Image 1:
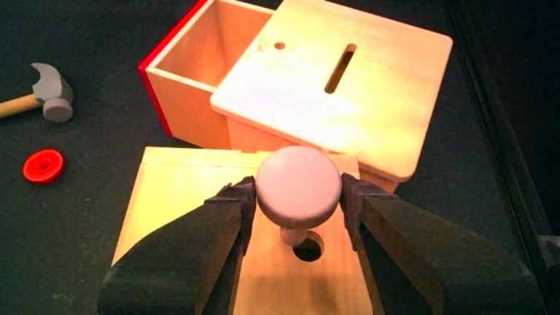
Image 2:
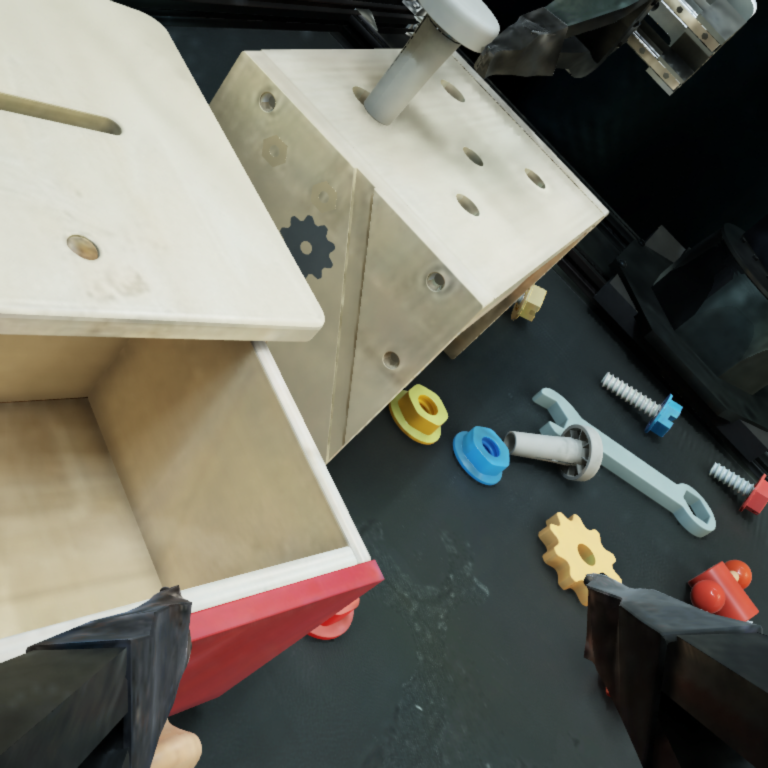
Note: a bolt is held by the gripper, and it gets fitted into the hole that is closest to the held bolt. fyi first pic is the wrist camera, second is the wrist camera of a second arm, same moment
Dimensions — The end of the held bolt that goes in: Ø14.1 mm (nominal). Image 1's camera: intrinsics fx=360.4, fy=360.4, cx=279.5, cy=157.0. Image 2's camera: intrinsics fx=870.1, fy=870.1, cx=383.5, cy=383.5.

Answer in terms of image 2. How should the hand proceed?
Move the bolt 5.7 mm to the left and 7.9 mm further from the camera. Then slide it straight in.
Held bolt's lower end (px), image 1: [293, 233]
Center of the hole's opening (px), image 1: [308, 245]
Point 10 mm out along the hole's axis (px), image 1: [310, 238]
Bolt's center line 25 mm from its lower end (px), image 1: [295, 212]
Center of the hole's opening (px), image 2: [368, 100]
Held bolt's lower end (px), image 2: [376, 113]
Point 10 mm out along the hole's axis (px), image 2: [383, 81]
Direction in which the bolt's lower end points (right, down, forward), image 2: [-0.60, 0.58, 0.55]
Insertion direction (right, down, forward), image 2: [-0.60, 0.60, 0.54]
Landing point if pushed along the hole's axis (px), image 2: [375, 115]
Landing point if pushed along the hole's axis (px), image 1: [293, 234]
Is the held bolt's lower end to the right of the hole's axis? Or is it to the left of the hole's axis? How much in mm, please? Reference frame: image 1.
8.7 mm left
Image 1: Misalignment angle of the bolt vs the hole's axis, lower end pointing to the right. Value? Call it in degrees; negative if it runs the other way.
0.7
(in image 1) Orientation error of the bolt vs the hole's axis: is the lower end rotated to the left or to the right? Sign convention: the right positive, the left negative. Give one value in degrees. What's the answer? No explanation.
0.7
